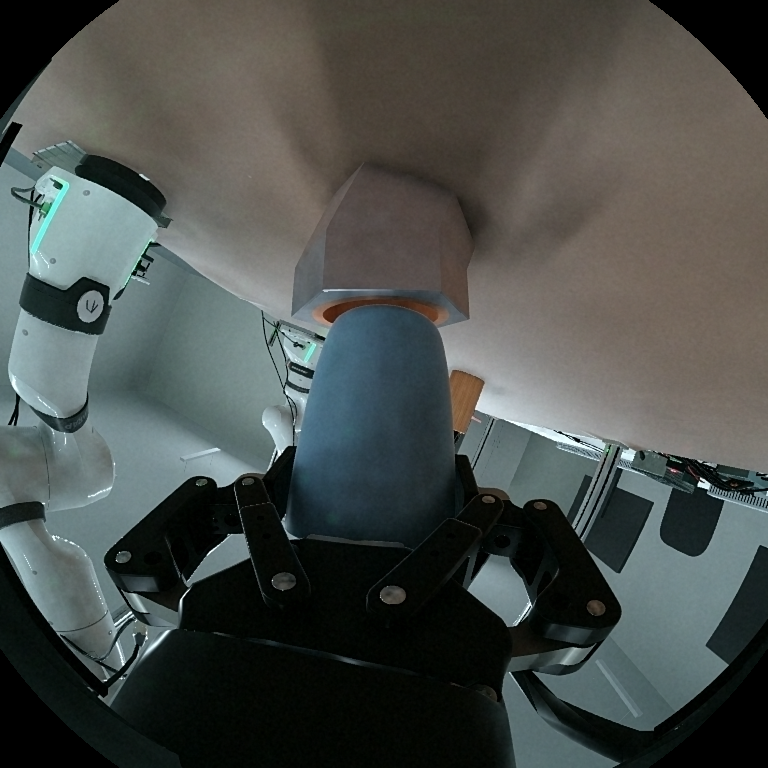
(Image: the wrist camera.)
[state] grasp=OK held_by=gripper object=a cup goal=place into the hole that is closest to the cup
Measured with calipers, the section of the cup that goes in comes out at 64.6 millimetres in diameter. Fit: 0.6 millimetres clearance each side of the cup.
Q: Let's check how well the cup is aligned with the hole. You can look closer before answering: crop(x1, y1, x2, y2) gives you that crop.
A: crop(220, 250, 570, 600)
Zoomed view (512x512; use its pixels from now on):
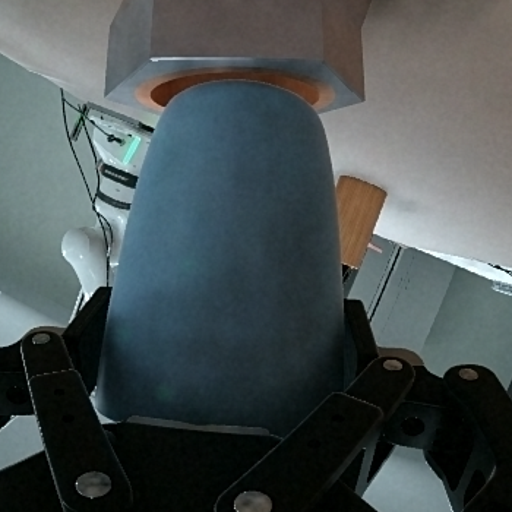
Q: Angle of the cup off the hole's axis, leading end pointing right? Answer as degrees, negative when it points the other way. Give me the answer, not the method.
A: 4
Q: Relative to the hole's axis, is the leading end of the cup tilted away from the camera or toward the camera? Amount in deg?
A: Away, 13°
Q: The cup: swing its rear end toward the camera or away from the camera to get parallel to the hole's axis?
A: Away
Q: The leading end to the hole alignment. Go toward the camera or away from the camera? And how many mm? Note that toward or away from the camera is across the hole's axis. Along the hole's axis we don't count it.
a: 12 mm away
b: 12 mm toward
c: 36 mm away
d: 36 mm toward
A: a
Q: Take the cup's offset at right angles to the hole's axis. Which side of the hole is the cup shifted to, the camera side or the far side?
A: The camera side, 12 mm.
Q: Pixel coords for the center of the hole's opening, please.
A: (235,98)
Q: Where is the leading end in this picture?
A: (243,109)
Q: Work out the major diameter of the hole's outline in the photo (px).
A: 169 px
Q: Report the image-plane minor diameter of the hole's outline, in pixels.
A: 45 px
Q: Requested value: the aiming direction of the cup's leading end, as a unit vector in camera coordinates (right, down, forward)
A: [0.08, -0.96, 0.27]
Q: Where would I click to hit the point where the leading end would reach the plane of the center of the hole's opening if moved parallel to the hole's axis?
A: (243,89)
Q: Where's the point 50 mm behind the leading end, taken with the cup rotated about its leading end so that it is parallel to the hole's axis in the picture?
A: (242,249)
